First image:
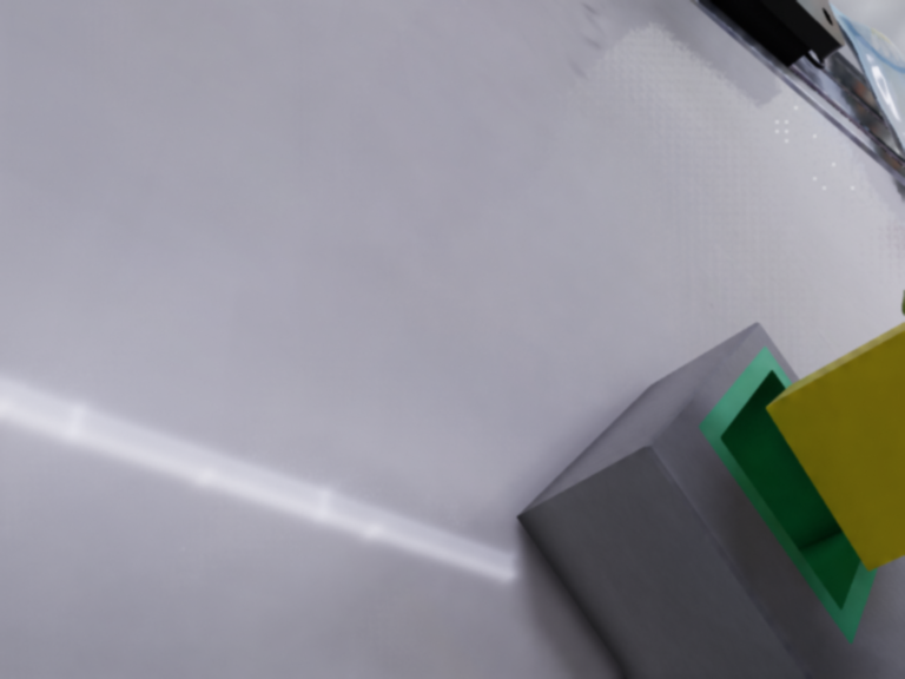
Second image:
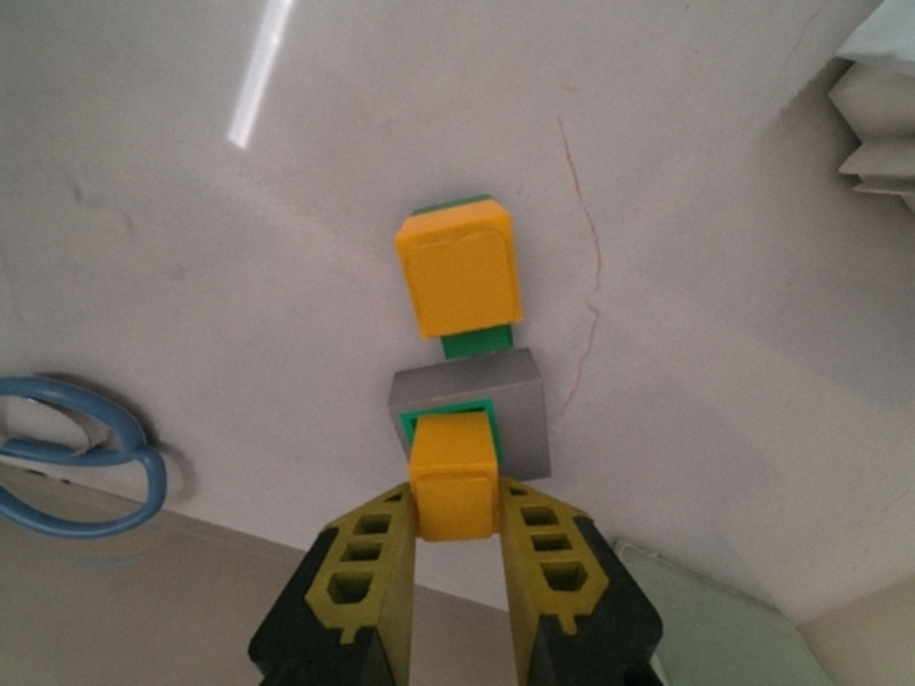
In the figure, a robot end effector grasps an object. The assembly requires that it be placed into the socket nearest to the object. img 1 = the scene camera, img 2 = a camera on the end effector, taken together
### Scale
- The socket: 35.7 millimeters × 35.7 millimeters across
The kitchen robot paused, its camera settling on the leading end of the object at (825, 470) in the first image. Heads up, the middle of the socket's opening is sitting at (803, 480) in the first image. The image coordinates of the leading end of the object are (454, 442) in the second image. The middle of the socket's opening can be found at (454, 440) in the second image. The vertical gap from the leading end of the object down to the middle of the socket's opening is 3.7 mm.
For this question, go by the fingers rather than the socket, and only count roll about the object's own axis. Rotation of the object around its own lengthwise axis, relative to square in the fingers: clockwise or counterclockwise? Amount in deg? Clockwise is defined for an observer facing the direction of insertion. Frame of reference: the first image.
counterclockwise, 1°
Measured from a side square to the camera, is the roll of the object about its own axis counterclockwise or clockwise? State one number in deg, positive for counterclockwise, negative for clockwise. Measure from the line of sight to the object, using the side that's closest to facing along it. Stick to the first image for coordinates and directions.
+7
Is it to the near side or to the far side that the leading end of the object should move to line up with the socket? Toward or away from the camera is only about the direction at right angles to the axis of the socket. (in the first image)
near side
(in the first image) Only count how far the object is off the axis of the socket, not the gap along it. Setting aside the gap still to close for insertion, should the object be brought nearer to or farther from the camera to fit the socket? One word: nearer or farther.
nearer
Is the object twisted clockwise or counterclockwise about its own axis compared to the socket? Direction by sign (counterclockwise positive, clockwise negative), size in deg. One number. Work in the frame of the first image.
-8
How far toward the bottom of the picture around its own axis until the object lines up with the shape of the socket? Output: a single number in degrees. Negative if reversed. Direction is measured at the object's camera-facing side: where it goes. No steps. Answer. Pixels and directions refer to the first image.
+8
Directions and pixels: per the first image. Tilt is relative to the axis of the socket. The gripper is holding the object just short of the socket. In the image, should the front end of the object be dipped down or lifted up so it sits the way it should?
up
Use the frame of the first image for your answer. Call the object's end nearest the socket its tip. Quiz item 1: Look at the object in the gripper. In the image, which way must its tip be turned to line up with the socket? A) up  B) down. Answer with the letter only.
A
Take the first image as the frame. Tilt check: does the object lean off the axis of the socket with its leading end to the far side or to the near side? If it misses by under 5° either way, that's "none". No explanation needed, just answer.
near side
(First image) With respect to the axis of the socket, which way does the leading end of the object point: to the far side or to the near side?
near side
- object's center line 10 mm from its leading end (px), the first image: (875, 444)
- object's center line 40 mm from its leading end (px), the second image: (455, 505)
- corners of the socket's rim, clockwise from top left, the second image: (409, 419), (484, 406), (495, 459), (427, 470)
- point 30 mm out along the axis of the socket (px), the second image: (455, 493)
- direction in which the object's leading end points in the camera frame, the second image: [-0.01, -0.28, 0.96]
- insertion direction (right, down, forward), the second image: [-0.03, -0.48, 0.88]
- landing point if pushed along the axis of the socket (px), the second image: (454, 437)
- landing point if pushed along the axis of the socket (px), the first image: (807, 478)
